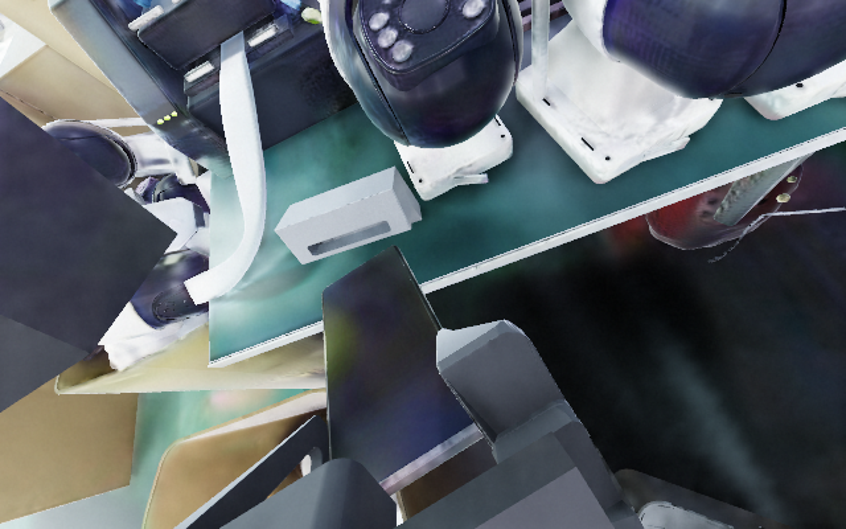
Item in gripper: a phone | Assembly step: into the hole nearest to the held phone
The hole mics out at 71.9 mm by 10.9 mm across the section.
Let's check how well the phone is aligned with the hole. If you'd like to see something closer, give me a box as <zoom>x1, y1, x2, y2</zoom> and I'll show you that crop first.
<zoom>130, 79, 580, 529</zoom>
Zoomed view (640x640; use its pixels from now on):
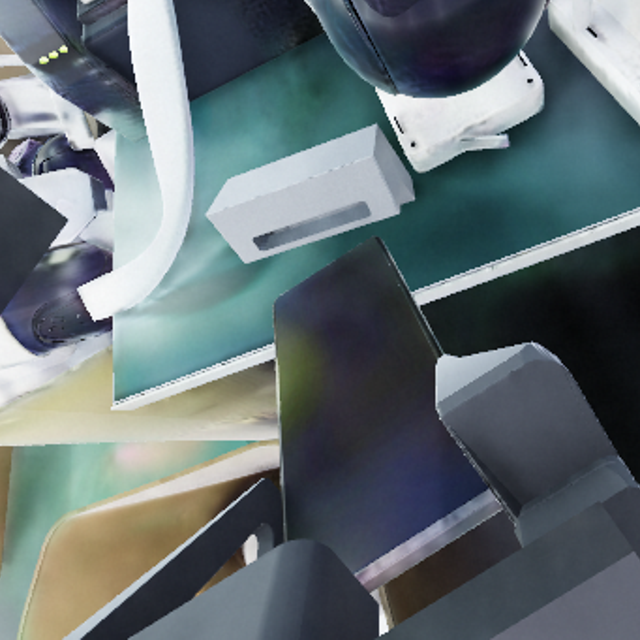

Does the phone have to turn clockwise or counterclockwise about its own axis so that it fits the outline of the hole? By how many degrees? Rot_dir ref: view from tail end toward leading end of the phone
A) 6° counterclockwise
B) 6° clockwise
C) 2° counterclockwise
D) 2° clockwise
B

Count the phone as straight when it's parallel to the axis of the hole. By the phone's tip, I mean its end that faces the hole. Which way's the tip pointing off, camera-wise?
Away from the camera.

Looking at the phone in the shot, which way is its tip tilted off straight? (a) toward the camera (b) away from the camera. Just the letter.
b

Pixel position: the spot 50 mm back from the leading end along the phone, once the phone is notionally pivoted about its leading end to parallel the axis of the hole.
(315, 340)

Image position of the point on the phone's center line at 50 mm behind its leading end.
(342, 324)

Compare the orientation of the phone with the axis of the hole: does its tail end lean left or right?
right

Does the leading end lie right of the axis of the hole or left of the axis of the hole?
right

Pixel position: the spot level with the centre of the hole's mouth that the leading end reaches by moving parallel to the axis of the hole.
(332, 253)

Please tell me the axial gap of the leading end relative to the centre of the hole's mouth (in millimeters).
16 mm

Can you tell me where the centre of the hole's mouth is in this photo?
(310, 227)

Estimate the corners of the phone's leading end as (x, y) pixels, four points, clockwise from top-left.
(274, 297), (373, 233), (382, 245), (284, 308)

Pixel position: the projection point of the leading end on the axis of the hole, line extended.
(305, 244)

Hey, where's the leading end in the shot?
(328, 271)

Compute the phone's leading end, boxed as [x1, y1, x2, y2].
[274, 233, 382, 308]

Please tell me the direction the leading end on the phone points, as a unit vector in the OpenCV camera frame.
[-0.30, -0.48, 0.82]

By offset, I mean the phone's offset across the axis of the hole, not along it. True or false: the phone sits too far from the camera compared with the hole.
True

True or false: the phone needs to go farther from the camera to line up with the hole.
False
